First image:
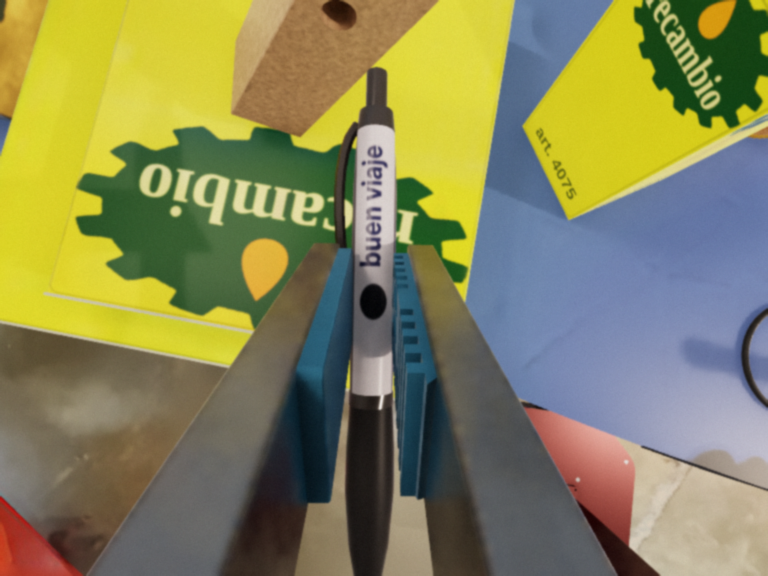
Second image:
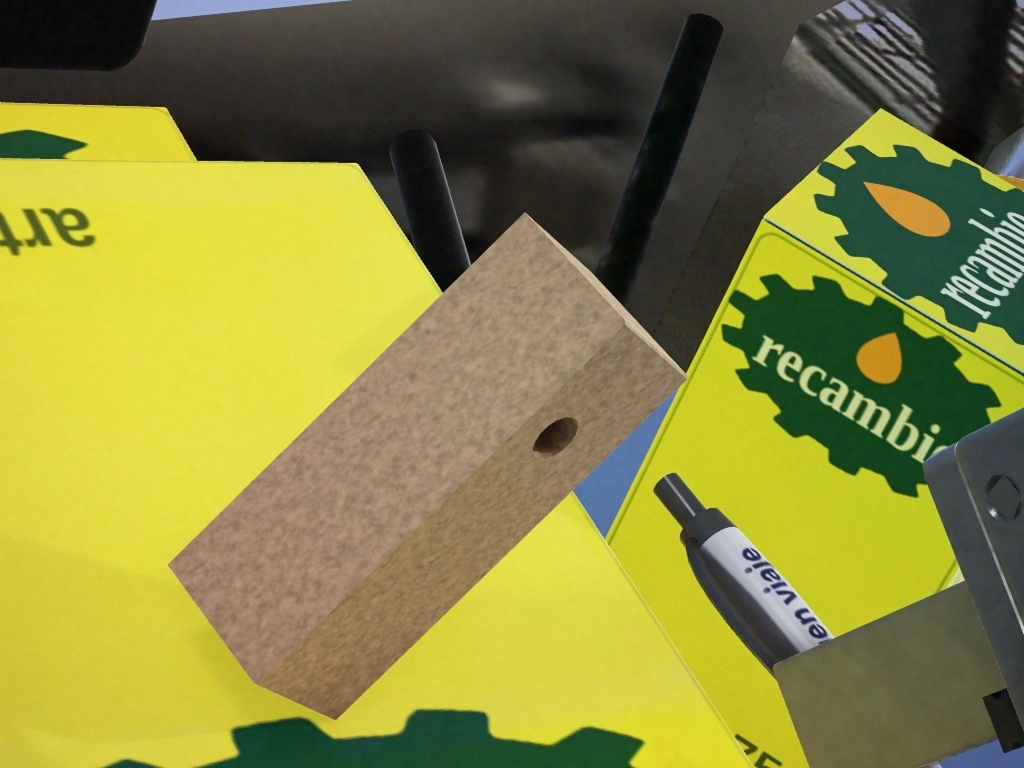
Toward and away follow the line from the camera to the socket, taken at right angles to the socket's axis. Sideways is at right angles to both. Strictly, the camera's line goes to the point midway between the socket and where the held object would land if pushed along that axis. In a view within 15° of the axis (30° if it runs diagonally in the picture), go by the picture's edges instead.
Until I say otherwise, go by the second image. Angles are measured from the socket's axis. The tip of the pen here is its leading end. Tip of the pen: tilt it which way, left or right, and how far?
2.2° to the left
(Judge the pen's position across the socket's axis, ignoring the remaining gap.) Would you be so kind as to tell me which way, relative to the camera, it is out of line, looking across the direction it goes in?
Away from the camera
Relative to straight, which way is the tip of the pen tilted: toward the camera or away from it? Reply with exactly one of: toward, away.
toward
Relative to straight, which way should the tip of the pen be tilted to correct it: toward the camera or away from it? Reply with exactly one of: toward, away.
away
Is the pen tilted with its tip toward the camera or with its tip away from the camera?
It's tilted 2.4° with its tip toward the camera.
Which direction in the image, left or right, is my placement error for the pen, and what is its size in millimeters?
Right, 8.9 mm
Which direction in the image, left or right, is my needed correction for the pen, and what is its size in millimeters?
Left, 8.9 mm
